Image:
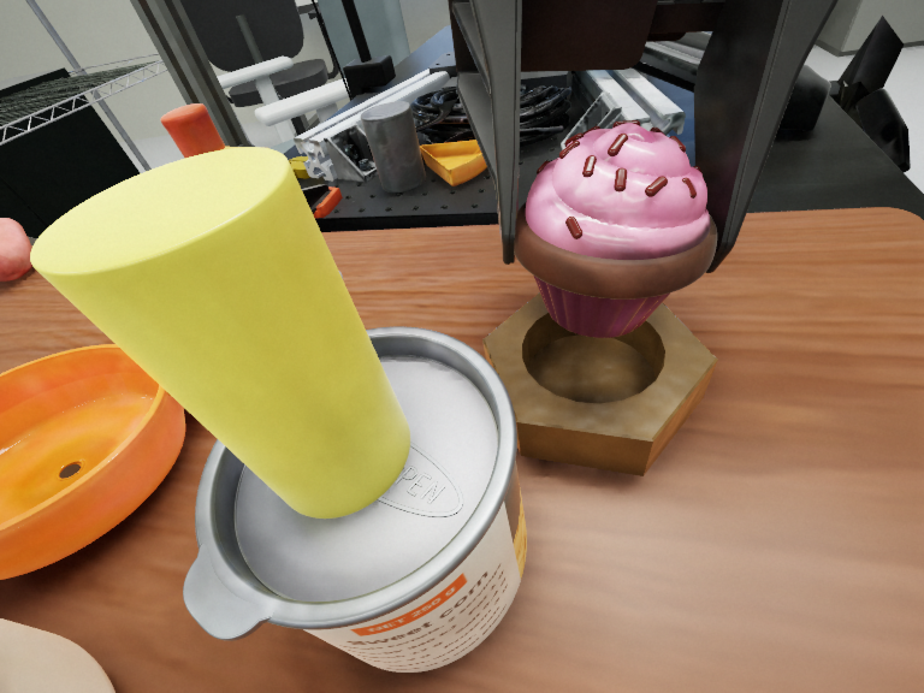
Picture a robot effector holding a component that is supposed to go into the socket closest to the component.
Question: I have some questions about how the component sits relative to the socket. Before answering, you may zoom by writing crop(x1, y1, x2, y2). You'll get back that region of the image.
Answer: crop(350, 0, 780, 430)
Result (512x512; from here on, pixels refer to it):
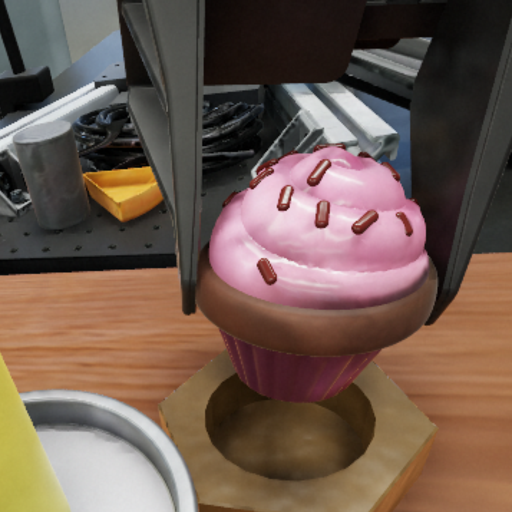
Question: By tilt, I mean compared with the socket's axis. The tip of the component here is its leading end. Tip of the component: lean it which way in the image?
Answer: Right
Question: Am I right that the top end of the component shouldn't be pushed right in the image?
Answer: Yes
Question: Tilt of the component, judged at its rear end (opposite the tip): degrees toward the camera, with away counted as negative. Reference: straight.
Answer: -5°
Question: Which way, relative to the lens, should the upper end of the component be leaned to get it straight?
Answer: Toward the lens
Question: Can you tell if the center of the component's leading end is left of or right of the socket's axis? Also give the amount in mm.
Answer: 0 mm
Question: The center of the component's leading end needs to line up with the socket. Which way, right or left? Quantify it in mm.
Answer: 0 mm
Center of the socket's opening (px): (286, 414)
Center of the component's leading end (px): (291, 367)
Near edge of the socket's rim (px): (281, 480)
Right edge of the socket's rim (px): (376, 420)
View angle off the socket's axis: 44°
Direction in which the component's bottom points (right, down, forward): [0.06, 0.75, 0.66]
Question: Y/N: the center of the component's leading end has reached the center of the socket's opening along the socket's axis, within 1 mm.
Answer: No
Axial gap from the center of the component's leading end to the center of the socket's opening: 18 mm
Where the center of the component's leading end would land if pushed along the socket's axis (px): (288, 415)
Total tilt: 7°
